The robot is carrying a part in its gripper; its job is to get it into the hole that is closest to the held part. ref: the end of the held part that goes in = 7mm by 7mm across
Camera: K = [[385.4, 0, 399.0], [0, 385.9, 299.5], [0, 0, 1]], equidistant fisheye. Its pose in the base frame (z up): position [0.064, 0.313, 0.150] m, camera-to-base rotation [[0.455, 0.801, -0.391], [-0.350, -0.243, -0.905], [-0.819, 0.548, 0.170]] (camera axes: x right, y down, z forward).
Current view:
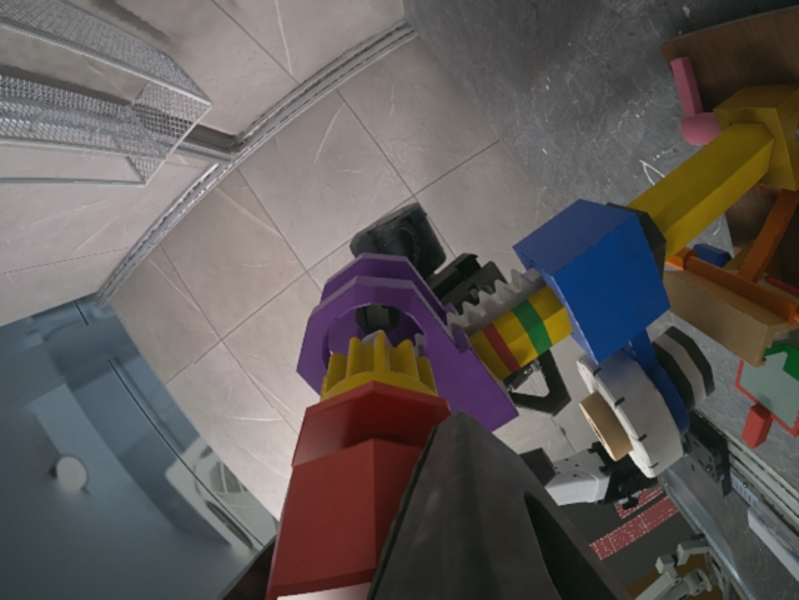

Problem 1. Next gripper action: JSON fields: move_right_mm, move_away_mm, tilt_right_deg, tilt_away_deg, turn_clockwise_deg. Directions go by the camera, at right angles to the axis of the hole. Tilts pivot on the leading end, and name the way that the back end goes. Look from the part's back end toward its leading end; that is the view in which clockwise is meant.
{"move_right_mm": -0.3, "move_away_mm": -0.4, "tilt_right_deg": -2, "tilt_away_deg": -2, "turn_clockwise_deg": 21}
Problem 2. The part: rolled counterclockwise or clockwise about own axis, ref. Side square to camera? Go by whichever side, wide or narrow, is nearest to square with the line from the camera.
Counterclockwise
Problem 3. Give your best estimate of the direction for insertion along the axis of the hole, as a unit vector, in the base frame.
[-0.65, -0.76, 0.00]
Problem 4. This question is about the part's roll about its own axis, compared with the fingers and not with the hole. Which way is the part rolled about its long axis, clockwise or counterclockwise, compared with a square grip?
Clockwise
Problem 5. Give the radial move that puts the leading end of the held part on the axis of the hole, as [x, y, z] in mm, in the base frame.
[-0.4, 0.3, 0.0]
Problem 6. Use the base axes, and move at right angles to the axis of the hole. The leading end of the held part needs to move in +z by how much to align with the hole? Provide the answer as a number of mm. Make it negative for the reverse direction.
0
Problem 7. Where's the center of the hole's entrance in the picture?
[377, 315]
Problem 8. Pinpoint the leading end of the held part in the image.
[377, 338]
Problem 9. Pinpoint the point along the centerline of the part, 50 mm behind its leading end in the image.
[381, 458]
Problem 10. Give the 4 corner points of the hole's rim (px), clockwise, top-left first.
[365, 305], [387, 303], [390, 324], [367, 326]
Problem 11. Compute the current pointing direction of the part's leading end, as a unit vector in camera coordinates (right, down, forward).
[-0.06, -0.37, 0.93]
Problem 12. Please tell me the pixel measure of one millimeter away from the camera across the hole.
2.7
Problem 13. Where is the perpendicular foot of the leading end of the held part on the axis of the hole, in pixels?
[376, 337]
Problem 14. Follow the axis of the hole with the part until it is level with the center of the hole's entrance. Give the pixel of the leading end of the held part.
[378, 316]
